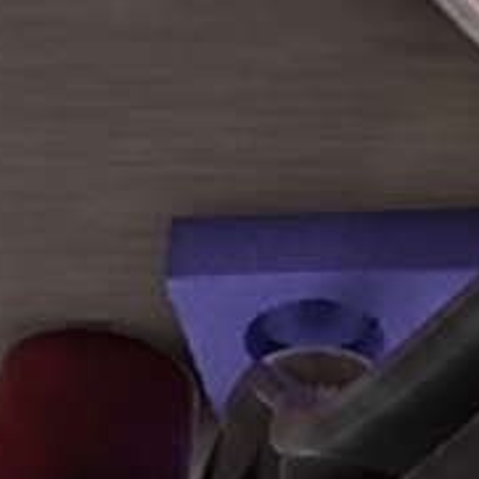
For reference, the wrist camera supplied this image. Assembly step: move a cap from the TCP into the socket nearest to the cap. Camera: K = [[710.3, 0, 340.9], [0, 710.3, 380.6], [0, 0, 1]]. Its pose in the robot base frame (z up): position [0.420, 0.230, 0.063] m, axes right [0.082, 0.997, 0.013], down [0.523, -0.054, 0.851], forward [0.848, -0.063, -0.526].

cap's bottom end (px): (314,393)
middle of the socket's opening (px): (314,343)
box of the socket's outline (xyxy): [244, 299, 385, 380]
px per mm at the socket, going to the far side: 2.6
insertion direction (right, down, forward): [-0.01, -0.85, 0.53]

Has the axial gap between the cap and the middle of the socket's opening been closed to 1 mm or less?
no
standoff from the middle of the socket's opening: 13.1 mm
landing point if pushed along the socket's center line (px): (314,342)
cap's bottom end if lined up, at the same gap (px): (314,395)

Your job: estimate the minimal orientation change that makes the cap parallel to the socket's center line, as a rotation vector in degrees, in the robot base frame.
[2, 8, 0]

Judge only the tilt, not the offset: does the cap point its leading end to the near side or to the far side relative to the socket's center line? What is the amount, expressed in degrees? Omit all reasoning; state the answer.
8° to the far side

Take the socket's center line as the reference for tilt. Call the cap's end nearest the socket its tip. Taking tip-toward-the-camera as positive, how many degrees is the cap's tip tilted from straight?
-8 degrees

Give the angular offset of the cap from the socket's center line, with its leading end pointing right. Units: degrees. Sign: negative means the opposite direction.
-1

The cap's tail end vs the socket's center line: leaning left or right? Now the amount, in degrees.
1° right

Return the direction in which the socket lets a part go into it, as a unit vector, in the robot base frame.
[0.00, 0.00, -1.00]

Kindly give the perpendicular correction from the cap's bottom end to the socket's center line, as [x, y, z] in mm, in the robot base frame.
[0.6, -0.1, 0.0]

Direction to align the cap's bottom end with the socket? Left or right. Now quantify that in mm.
0.0 mm
